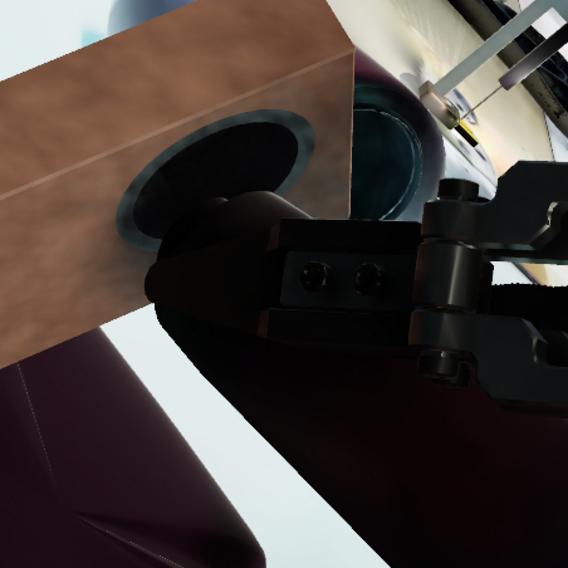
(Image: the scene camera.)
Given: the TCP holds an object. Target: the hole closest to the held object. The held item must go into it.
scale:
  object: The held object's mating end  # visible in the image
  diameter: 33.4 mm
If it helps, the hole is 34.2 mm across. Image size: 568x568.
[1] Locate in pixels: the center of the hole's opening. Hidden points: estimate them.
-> (216, 182)
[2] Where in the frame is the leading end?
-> (193, 237)
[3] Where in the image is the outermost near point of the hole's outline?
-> (194, 142)
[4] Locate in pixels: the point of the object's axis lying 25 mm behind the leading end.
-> (281, 316)
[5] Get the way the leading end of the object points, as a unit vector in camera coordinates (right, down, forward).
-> [-0.61, -0.56, 0.55]
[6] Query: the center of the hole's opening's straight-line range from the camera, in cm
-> 44.9 cm
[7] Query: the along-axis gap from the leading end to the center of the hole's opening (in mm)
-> 10.9
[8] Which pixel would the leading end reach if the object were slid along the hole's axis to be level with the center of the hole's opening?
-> (168, 191)
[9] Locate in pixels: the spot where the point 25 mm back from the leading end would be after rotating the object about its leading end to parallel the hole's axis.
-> (253, 346)
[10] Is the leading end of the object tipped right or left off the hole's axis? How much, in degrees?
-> 16° left
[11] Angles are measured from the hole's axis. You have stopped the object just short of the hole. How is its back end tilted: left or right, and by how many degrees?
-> Right, 16°
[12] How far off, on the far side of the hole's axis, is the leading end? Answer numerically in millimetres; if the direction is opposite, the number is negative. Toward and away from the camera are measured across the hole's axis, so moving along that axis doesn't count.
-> -5.7
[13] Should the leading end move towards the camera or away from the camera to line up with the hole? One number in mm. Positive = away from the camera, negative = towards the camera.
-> 5.7
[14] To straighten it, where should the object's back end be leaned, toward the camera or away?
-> It should be leaned away from the camera.
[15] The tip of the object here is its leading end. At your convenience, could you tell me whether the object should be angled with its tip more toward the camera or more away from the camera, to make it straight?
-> Toward
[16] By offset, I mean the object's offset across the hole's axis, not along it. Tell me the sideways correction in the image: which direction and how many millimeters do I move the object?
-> Right, 8.6 mm
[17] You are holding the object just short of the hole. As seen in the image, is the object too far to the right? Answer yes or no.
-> No
